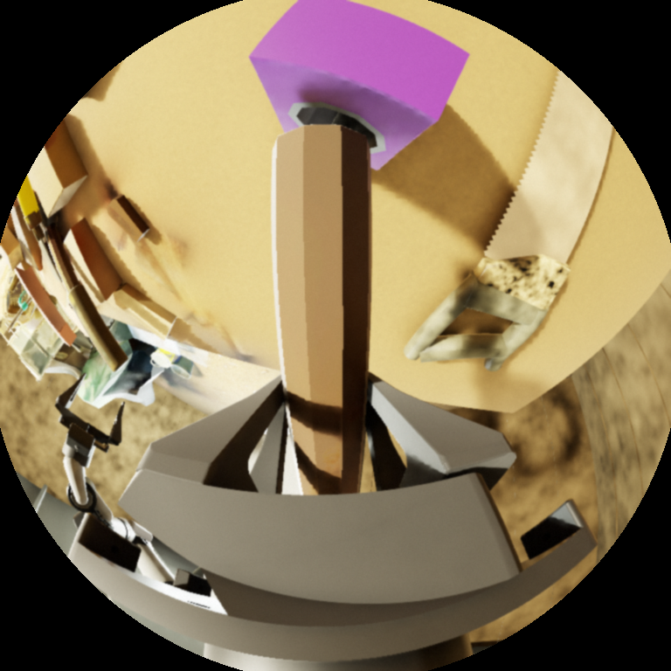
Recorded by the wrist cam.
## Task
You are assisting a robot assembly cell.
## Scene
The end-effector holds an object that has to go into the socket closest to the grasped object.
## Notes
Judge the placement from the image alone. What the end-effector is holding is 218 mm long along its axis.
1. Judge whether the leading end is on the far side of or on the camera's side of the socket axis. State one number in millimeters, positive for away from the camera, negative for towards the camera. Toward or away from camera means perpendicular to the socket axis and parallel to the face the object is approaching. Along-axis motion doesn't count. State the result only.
-14
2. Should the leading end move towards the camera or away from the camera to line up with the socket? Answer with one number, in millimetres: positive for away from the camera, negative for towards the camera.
14
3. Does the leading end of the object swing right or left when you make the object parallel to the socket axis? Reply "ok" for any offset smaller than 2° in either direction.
right
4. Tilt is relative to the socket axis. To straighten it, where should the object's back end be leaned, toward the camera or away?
It should be leaned away from the camera.
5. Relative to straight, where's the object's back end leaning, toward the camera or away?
It's leaning toward the camera.
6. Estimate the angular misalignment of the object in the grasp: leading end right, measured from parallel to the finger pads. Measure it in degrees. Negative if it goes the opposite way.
0
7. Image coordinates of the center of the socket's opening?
[336, 129]
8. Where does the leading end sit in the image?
[321, 145]
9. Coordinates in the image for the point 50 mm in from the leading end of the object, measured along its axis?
[322, 275]
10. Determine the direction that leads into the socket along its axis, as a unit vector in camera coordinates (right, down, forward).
[0.40, -0.83, -0.39]
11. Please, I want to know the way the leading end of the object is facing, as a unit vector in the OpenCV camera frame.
[-0.01, -0.95, -0.32]
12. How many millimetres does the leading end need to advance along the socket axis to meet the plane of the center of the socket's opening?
15 mm
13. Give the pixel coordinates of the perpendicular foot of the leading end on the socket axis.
[323, 156]
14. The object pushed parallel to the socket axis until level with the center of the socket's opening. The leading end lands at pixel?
[337, 116]
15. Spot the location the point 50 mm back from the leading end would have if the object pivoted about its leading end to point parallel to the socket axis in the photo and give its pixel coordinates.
[271, 264]
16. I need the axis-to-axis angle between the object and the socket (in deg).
25°
